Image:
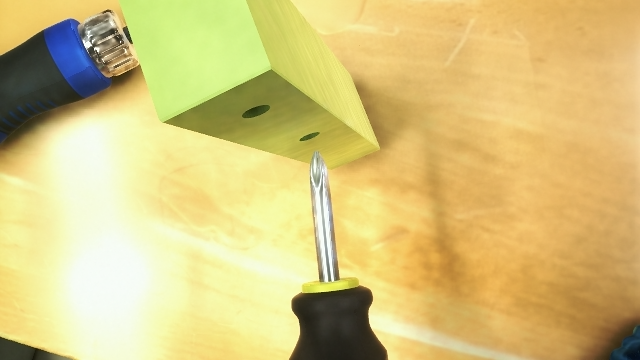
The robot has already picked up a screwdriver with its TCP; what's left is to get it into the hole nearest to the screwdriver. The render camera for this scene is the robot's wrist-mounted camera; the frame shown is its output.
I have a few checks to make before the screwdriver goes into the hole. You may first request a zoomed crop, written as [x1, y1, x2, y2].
[240, 120, 390, 270]
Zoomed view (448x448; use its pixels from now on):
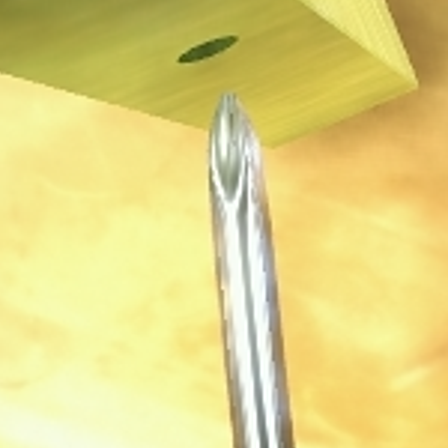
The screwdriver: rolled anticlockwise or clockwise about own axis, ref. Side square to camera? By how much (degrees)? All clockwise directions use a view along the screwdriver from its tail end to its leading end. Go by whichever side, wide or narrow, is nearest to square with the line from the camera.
Anticlockwise, 19 deg
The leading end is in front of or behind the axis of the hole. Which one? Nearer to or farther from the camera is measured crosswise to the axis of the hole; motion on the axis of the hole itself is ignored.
In front
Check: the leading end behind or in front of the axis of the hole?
In front
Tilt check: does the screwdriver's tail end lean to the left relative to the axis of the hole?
Yes
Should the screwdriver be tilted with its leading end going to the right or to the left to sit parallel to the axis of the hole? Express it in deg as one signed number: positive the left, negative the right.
15
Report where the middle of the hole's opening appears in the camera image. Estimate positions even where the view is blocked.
(207, 49)
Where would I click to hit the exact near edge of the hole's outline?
(205, 42)
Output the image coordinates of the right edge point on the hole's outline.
(238, 38)
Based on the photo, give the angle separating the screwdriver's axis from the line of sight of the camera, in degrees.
79 deg
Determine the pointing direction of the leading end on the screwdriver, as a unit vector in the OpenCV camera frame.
[-0.10, -0.99, 0.14]
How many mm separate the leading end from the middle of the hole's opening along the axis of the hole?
6.1 mm
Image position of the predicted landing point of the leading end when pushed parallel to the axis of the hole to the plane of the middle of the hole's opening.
(207, 39)
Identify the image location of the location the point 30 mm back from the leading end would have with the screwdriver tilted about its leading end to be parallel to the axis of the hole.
(335, 371)
